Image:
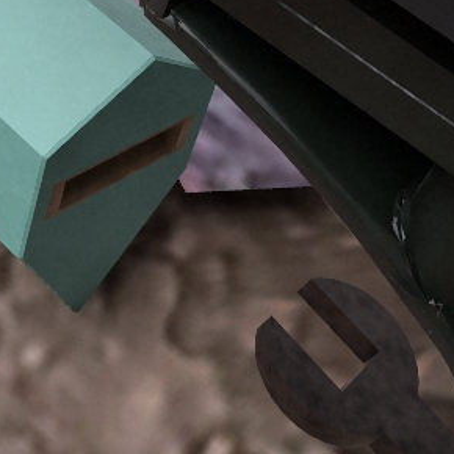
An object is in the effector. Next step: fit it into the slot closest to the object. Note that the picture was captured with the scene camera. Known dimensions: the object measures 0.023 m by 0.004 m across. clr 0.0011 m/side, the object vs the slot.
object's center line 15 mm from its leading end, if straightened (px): (368, 378)
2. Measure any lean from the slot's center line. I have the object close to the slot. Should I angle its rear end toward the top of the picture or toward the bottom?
Top
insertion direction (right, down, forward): [-0.68, -0.61, 0.41]
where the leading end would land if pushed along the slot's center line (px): (113, 150)
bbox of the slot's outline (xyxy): [57, 120, 184, 211]
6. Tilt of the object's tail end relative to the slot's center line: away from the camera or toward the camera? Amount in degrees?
away, 14°
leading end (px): (284, 303)
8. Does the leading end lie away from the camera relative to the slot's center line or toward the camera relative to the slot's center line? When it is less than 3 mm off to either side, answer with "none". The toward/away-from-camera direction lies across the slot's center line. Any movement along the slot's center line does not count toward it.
toward
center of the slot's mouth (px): (123, 164)
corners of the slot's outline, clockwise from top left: (65, 181), (184, 120), (174, 149), (57, 211)
